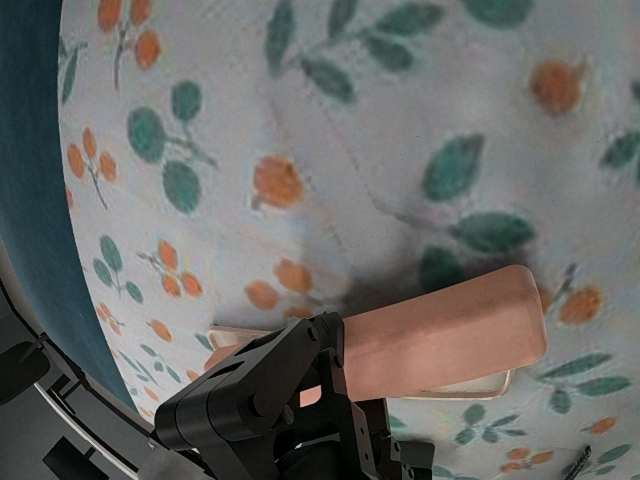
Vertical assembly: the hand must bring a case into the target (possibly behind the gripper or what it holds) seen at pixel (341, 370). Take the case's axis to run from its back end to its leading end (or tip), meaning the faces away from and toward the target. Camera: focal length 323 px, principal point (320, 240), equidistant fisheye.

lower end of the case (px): (348, 353)
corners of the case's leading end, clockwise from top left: (210, 349), (528, 258), (545, 334), (245, 393)
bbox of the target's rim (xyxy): [205, 331, 515, 397]
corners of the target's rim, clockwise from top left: (205, 331), (515, 345), (504, 397), (228, 373)
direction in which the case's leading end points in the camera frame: [0.32, -0.40, 0.86]
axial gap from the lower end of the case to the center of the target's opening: 8 mm
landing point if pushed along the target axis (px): (352, 343)
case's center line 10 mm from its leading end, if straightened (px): (343, 366)
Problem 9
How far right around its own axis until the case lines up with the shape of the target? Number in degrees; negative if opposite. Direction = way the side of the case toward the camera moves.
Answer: 17
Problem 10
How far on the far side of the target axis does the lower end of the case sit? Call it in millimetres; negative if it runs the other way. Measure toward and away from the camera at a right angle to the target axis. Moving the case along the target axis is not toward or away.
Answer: -28
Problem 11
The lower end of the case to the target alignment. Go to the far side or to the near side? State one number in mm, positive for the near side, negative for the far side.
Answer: -28
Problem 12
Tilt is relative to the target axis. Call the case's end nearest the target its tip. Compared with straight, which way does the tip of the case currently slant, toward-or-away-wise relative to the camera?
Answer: Away from the camera
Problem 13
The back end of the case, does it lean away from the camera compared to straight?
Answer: No
